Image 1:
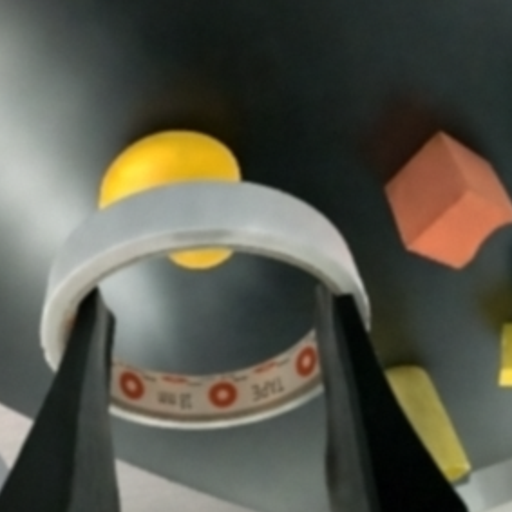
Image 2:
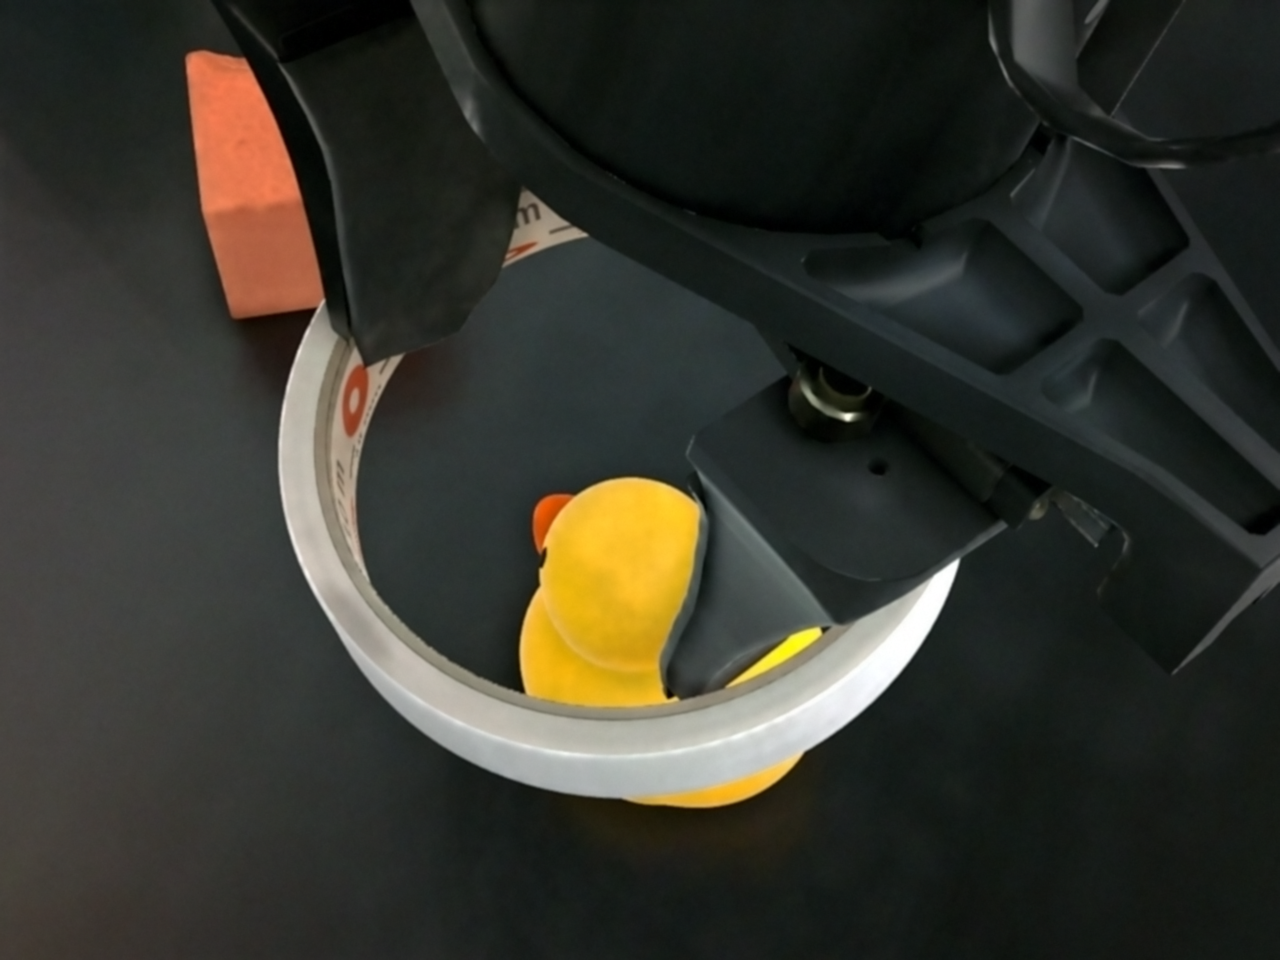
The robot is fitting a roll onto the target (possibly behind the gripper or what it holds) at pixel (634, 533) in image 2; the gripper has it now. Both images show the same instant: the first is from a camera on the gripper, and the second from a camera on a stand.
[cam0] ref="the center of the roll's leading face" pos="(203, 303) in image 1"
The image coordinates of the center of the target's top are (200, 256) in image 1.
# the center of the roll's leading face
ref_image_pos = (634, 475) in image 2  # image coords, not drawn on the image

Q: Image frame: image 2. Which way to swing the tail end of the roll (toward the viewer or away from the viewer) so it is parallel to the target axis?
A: Away

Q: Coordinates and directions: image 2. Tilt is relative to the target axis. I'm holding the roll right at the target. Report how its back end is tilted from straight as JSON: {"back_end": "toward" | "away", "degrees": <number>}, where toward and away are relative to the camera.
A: {"back_end": "toward", "degrees": 4.3}

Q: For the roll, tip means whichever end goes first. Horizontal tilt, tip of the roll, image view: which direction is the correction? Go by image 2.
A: Left

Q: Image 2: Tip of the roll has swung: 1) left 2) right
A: 2

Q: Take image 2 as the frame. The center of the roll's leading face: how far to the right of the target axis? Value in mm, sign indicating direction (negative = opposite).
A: -0.1

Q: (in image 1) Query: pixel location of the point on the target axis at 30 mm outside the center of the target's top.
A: (207, 340)

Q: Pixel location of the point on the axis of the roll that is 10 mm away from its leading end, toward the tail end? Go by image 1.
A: (206, 330)

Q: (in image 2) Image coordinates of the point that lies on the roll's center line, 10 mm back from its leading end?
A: (628, 443)

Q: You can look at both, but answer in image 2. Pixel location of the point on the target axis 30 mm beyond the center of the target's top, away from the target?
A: (636, 427)

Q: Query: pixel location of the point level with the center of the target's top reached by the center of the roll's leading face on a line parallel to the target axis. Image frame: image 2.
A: (633, 536)

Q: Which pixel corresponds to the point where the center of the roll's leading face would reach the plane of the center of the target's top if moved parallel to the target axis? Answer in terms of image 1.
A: (199, 255)
